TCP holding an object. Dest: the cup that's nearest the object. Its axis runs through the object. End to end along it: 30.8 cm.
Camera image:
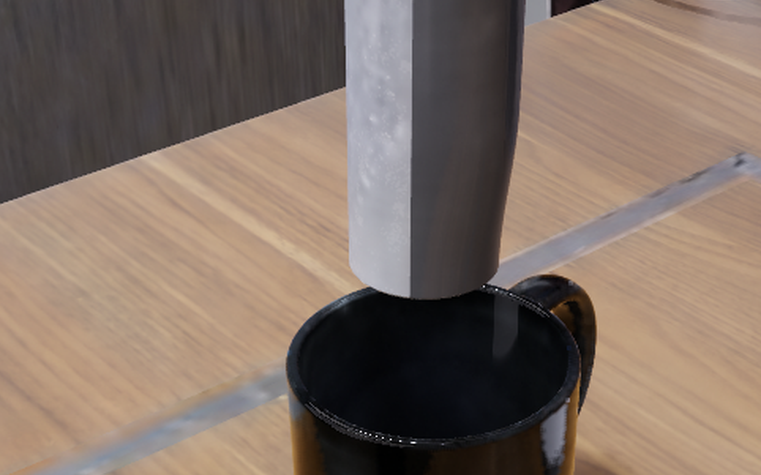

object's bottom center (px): (424, 263)
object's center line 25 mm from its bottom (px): (425, 189)
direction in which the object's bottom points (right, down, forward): [-0.04, 0.84, 0.55]
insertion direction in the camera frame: [-0.02, 0.82, 0.57]
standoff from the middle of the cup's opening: 27.3 mm
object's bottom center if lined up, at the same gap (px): (433, 278)
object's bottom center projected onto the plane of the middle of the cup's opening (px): (424, 337)
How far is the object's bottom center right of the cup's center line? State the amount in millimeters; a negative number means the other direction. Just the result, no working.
-2.8
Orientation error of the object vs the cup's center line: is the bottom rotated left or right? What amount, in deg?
1° left
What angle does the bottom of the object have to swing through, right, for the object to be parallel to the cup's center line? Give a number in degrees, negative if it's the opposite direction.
1
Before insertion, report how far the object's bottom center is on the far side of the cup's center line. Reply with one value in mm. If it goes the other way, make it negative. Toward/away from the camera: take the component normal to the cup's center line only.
9.0
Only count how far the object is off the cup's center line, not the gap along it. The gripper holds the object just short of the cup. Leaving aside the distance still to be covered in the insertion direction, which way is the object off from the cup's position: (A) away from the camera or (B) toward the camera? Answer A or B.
A
